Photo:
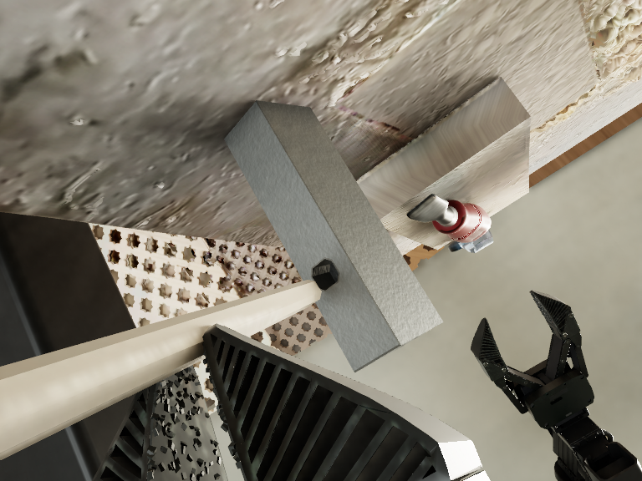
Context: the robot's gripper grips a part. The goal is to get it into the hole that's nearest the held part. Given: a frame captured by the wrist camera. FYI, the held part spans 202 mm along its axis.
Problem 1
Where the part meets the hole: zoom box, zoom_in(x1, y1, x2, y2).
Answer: zoom_in(170, 180, 360, 370)
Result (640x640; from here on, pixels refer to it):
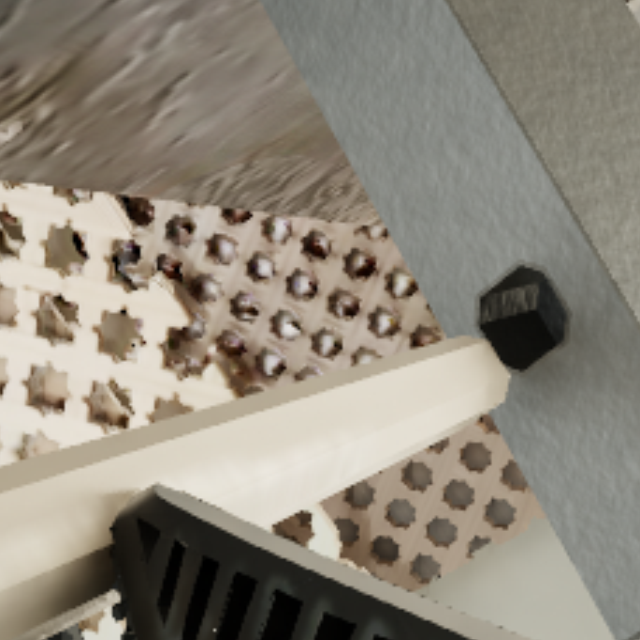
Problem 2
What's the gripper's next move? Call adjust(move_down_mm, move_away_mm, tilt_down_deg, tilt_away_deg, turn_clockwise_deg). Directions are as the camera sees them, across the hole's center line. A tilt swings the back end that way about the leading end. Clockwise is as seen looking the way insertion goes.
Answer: adjust(-5.0, 0.3, -1, 26, 0)
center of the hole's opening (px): [521, 318]
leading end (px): [460, 383]
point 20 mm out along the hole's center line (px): [410, 349]
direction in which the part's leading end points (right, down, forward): [0.21, 0.01, 0.98]
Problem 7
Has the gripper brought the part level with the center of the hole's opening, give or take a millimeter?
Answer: no
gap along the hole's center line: 14 mm
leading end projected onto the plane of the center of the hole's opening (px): [535, 360]
